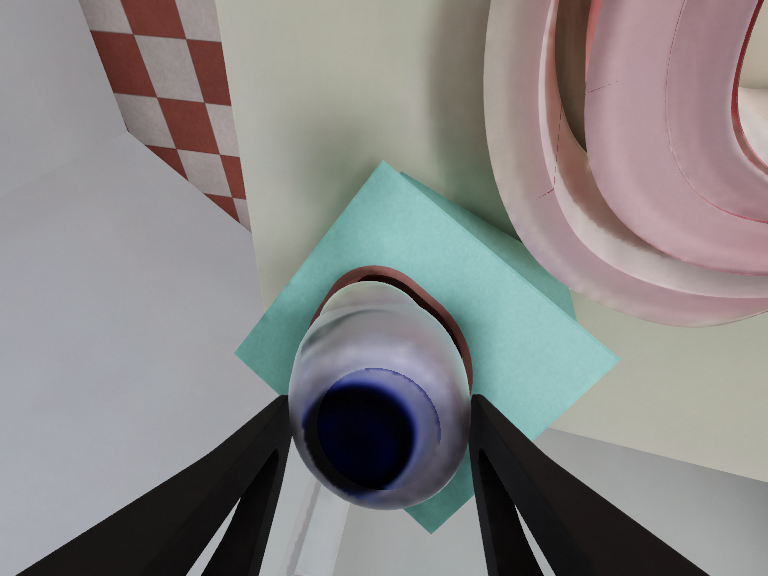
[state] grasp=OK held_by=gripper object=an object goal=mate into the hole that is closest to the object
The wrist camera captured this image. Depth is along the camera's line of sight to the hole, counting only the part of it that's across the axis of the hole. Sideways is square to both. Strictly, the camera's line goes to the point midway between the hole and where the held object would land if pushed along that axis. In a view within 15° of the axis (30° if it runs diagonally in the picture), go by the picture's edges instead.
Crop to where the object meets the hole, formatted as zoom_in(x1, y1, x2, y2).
zoom_in(220, 210, 550, 540)
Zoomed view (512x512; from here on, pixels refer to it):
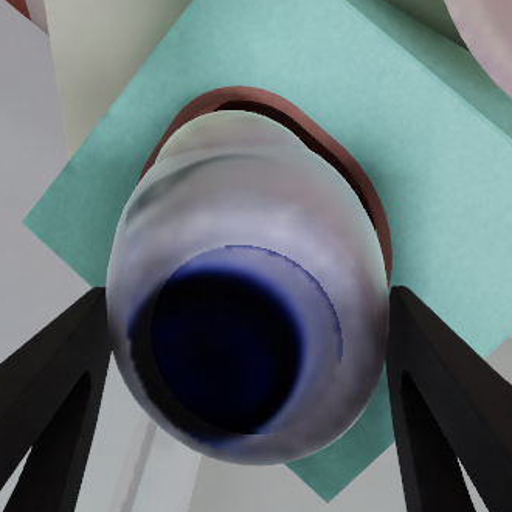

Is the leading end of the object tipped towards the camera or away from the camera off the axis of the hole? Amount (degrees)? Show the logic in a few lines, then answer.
Leading end at (251, 250)
30 mm back along its center line: (248, 305)
If it were straight, that would be at (221, 304)
The difference has a component of 12.6 px towards the camera
At about 4.97 px/mm, that's 12.6 / 4.97 = 2.5 mm
Its rear end leans asin(2.5 / 30) = 5° that way, so its leading end points away from the camera
So: 5° away

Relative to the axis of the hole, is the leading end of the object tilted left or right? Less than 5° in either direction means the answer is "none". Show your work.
Leading end at (251, 250)
30 mm back along its center line: (248, 305)
If it were straight, that would be at (221, 304)
The difference has a component of 24.2 px right
At about 5.41 px/mm, that's 24.2 / 5.41 = 4.5 mm
Its rear end leans asin(4.5 / 30) = 9° that way, so its leading end points left
So: left
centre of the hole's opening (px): (258, 232)
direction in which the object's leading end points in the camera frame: [0.01, -0.11, 0.99]
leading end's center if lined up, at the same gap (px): (249, 249)
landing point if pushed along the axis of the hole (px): (260, 233)
